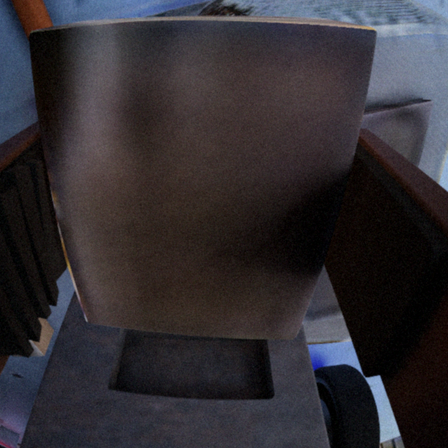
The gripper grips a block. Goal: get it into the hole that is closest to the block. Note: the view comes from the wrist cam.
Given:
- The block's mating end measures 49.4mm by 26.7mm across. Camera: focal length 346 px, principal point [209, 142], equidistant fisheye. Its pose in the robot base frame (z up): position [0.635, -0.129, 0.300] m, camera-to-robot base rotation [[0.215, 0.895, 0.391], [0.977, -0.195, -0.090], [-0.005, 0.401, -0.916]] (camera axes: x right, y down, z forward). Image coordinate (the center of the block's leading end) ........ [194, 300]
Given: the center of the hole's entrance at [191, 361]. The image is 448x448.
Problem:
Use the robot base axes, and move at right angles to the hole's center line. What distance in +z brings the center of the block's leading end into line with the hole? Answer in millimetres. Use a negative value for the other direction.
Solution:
-5

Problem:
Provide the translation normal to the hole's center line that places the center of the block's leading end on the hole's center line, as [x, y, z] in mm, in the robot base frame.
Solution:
[-0.3, -1.1, -5.4]

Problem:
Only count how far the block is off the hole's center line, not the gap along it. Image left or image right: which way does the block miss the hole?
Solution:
Image right

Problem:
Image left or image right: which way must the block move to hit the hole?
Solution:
Image left

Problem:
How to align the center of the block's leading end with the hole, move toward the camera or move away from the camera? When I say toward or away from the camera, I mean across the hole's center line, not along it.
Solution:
Away

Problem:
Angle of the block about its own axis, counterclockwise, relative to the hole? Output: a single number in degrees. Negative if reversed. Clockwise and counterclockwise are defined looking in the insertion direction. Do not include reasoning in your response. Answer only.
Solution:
-1

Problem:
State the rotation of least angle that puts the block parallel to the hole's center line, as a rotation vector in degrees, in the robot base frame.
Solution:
[0, 1, 1]

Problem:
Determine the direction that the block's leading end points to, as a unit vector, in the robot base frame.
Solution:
[0.97, -0.25, 0.01]

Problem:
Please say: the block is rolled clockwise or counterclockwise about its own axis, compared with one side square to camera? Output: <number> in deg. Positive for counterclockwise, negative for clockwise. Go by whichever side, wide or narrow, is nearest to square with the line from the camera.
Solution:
-2

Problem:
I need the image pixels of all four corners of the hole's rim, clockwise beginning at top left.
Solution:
[122, 321], [265, 325], [275, 398], [106, 392]

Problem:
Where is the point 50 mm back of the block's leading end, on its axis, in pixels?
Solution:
[198, 108]

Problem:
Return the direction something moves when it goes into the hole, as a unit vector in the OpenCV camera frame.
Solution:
[-0.03, 0.92, 0.40]

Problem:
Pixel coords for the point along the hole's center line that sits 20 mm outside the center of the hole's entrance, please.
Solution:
[191, 329]

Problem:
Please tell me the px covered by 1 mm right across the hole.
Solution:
2.9

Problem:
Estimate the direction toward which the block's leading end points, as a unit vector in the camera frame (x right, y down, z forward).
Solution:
[-0.04, 0.92, 0.39]

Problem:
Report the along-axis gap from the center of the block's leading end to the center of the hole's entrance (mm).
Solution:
41 mm

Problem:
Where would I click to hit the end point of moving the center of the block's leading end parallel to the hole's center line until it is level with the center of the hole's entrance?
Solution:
[194, 374]
